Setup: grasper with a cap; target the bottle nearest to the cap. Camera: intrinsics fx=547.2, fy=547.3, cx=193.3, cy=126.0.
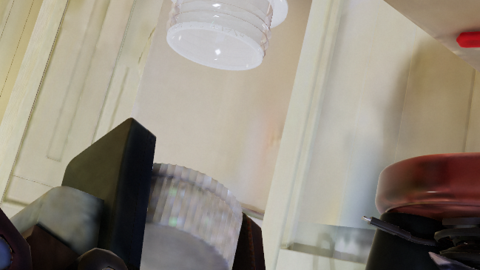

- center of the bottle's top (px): [213, 50]
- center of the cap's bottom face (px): [177, 203]
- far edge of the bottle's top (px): [209, 67]
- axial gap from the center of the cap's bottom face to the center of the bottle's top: 39.8 mm
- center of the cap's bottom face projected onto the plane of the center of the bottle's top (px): [218, 46]
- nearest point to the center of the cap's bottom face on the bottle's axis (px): [174, 204]
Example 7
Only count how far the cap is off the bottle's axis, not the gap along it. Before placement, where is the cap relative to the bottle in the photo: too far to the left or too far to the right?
It's too far to the right.
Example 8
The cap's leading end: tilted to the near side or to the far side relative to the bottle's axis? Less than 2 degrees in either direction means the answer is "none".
far side
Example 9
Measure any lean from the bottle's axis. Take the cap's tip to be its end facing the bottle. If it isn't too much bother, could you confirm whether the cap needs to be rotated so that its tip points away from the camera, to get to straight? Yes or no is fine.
No
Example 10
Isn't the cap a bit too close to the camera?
Yes
